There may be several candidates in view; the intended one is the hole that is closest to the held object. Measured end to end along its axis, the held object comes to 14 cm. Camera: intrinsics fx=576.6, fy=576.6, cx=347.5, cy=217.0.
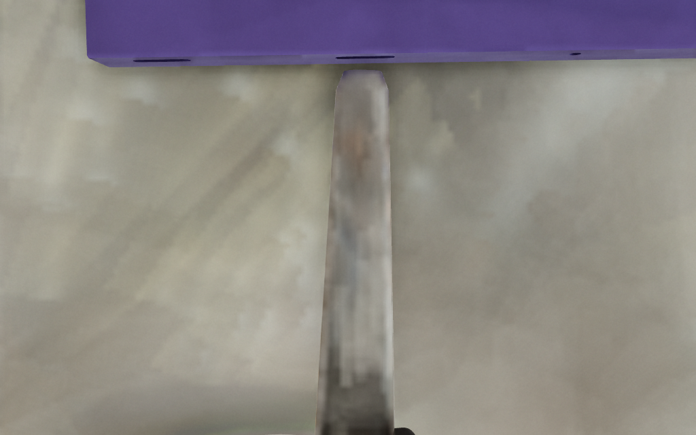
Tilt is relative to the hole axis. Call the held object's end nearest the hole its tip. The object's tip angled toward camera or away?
away
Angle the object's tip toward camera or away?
toward
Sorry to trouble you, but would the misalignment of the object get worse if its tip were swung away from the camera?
Yes
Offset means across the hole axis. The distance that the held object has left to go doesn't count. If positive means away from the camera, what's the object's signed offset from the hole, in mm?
+1.6 mm
